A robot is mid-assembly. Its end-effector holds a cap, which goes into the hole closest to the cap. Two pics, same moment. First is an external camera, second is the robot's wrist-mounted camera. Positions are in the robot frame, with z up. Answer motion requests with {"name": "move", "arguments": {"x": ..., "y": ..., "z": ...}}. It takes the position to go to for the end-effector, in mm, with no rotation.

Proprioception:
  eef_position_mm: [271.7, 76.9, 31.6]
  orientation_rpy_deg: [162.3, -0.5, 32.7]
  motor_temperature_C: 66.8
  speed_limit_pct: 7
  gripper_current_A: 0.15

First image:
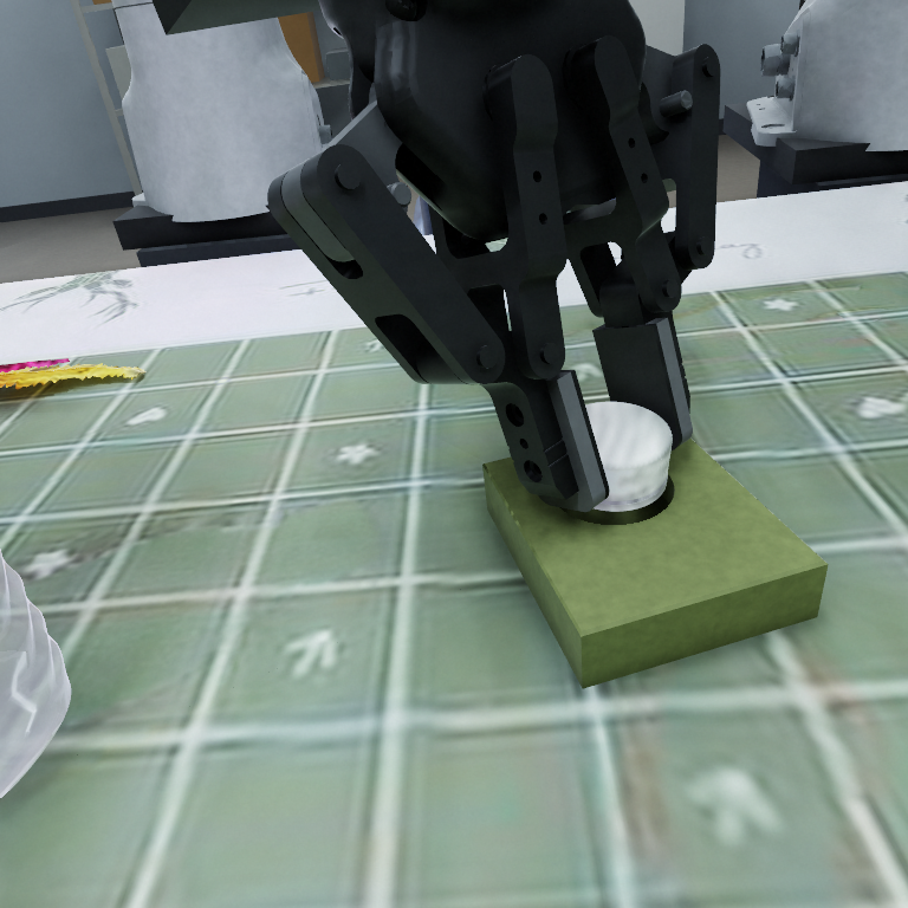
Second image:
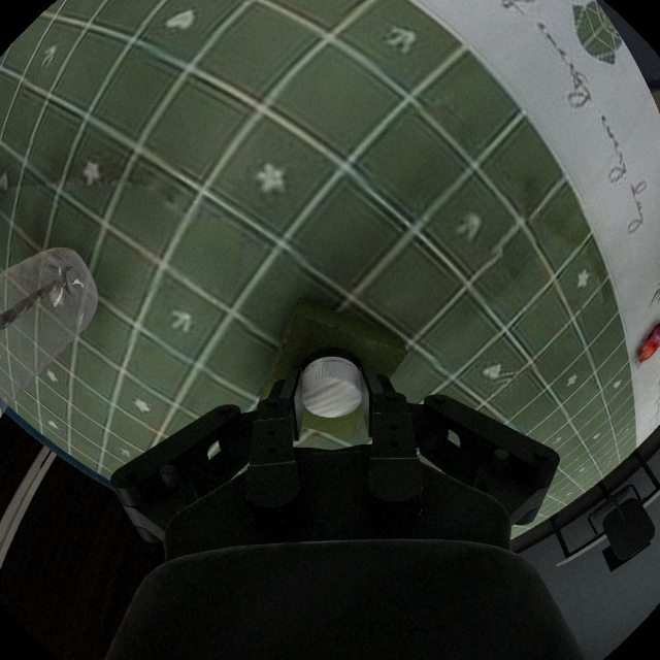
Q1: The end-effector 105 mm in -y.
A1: {"name": "move", "arguments": {"x": 271.7, "y": -28.1, "z": 31.6}}
